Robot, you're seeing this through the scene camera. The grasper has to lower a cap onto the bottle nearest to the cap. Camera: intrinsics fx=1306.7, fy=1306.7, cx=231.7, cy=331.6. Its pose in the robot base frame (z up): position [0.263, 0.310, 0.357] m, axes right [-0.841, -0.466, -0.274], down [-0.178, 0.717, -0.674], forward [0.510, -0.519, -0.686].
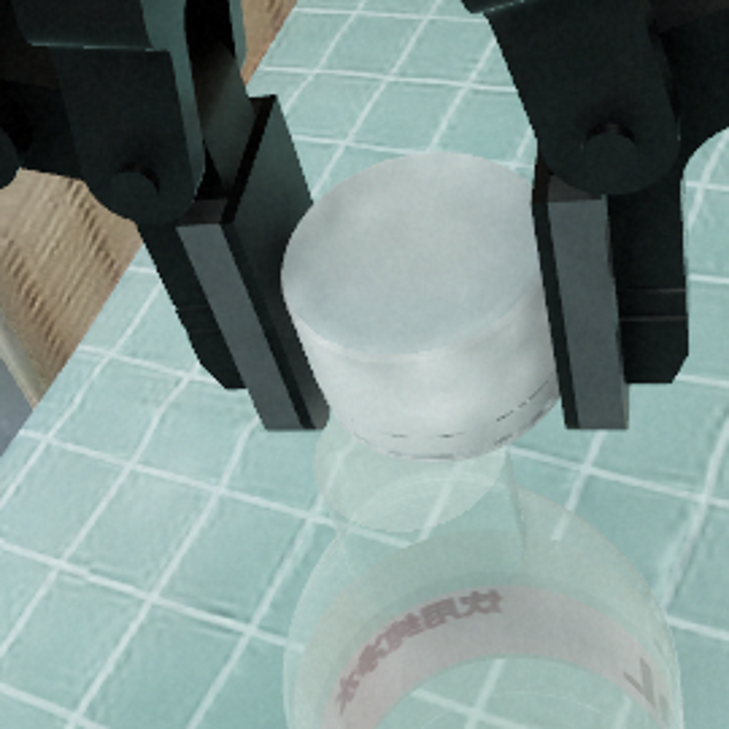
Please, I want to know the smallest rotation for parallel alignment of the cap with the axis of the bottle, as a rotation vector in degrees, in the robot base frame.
[4, 0, 0]
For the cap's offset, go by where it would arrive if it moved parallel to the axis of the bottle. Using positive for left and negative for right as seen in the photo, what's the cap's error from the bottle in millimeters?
-7.7 mm
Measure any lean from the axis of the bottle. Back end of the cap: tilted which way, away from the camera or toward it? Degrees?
Toward the camera, 4°
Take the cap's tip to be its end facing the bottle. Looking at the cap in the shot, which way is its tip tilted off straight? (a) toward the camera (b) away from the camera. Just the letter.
b
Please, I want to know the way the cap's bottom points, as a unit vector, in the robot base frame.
[0.01, -0.08, -1.00]
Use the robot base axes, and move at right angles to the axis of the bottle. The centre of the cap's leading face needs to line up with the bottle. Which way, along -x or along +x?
+x
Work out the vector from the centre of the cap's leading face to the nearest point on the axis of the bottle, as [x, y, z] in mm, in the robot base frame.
[7.6, 2.5, 0.0]
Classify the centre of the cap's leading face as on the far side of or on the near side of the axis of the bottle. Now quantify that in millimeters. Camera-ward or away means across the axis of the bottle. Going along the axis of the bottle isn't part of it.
Near side, 2.3 mm
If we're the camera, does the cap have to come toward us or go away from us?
away from us
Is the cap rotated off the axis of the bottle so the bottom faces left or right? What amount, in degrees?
Right, 2°
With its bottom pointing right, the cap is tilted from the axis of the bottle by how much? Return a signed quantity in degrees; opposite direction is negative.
2
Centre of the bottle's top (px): [408, 450]
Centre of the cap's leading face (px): [445, 358]
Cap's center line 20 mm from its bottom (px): [413, 250]
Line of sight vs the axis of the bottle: 39°
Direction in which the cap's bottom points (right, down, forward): [0.30, 0.62, 0.73]
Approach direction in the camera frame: [0.27, 0.67, 0.69]
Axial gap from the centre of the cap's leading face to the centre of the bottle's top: 18.2 mm
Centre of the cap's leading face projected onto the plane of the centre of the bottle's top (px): [468, 449]
